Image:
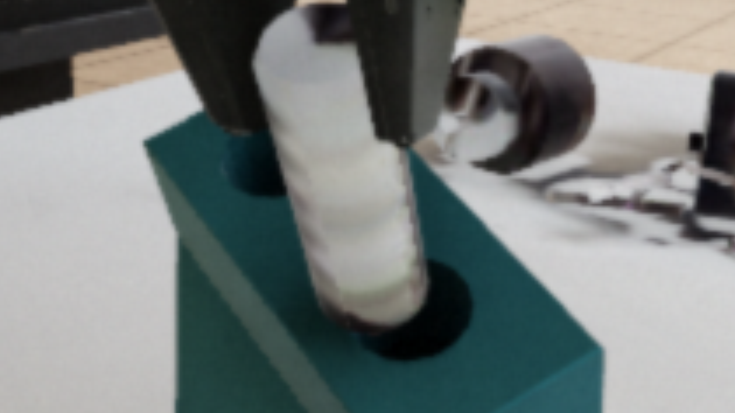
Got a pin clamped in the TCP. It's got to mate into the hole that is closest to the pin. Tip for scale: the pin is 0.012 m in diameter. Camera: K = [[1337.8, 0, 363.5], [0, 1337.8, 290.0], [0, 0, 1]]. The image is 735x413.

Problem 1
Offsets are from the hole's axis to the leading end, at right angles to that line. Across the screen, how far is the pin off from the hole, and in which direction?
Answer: 3.5 mm to the left
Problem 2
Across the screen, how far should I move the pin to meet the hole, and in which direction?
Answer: 3.5 mm to the right
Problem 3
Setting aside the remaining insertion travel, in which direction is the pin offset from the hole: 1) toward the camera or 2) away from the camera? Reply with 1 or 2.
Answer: 2
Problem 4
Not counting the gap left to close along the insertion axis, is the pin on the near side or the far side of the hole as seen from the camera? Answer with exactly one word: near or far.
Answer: far
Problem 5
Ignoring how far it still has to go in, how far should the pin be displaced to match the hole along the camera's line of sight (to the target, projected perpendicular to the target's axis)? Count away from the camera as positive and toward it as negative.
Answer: -1.7 mm
